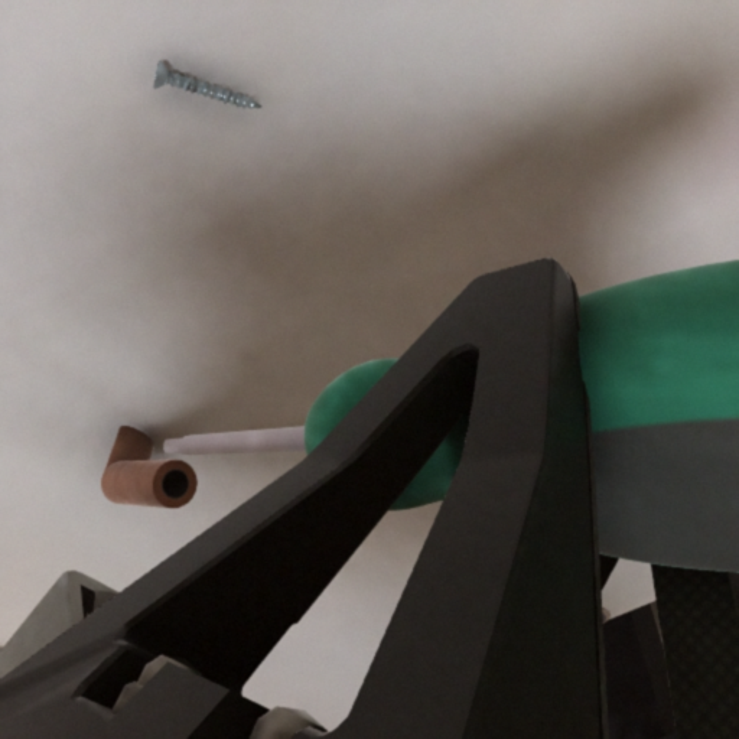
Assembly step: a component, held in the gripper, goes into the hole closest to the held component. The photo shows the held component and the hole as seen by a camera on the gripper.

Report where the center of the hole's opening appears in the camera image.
(175, 483)

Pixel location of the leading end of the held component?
(164, 446)

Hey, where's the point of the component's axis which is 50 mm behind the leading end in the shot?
(265, 440)

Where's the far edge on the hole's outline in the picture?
(188, 483)

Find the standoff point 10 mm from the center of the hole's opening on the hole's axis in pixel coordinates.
(191, 484)

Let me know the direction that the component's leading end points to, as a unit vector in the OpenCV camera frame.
[-0.64, 0.11, 0.76]

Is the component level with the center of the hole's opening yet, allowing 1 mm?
No

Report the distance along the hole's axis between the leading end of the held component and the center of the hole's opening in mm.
19 mm

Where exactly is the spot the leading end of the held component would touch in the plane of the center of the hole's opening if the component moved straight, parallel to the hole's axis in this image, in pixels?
(136, 448)

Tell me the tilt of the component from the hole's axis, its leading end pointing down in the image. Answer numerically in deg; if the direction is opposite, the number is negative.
0

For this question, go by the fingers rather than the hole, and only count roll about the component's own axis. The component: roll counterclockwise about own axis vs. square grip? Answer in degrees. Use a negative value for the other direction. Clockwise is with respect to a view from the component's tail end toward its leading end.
30

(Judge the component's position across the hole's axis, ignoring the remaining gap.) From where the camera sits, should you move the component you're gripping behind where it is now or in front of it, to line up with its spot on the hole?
Behind

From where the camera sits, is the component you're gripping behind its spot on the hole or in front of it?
In front

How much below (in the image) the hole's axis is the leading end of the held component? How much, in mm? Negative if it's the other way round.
-10

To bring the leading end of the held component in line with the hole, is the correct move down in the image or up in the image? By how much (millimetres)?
Down, 10 mm
